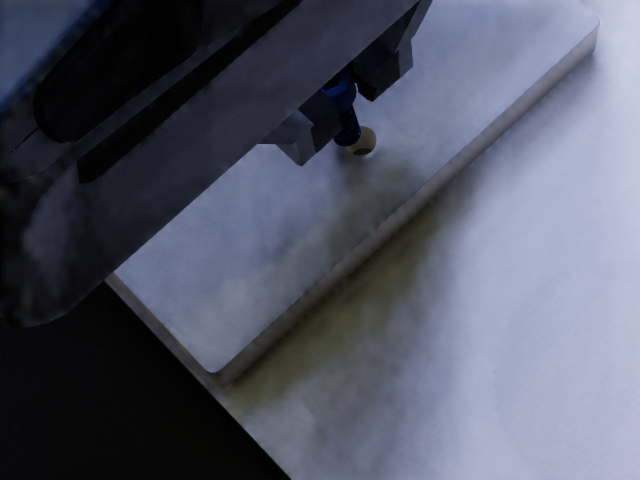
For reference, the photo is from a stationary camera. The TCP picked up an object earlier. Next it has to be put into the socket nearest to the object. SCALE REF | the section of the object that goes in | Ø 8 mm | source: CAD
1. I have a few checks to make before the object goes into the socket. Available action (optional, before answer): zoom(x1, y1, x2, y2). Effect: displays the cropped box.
zoom(290, 80, 410, 200)
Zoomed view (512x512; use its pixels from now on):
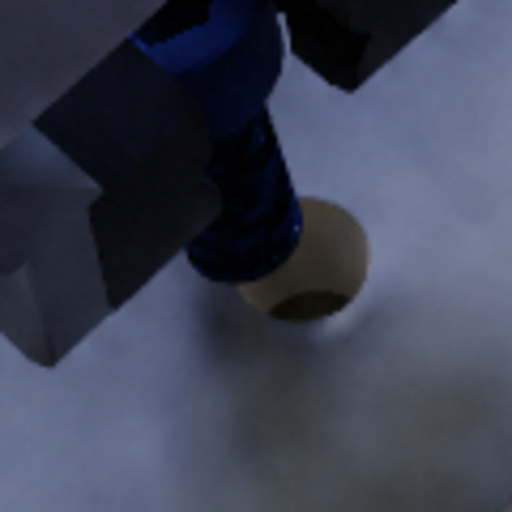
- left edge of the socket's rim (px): (233, 271)
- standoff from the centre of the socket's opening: 3.6 mm
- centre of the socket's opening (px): (301, 259)
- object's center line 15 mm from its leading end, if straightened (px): (223, 125)
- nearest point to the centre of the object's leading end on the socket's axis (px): (296, 234)
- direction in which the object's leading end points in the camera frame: [0.20, 0.46, 0.87]

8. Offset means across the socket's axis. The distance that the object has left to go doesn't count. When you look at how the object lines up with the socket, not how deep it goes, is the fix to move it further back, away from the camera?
No

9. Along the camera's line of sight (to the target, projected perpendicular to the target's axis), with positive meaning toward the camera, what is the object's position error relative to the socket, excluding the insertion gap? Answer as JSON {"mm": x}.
{"mm": -0.7}

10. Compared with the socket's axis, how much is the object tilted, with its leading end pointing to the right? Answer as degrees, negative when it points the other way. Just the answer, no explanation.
+5

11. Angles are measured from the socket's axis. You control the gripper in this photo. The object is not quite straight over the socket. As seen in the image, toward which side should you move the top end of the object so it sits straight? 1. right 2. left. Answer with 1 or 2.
1
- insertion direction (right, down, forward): [0.10, 0.38, 0.92]
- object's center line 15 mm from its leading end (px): (200, 108)
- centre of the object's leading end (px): (243, 234)
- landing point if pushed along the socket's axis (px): (248, 259)

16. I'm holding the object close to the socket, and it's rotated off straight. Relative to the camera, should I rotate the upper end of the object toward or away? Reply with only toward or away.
toward

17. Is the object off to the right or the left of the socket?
It's off to the left.

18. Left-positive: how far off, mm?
3.4 mm
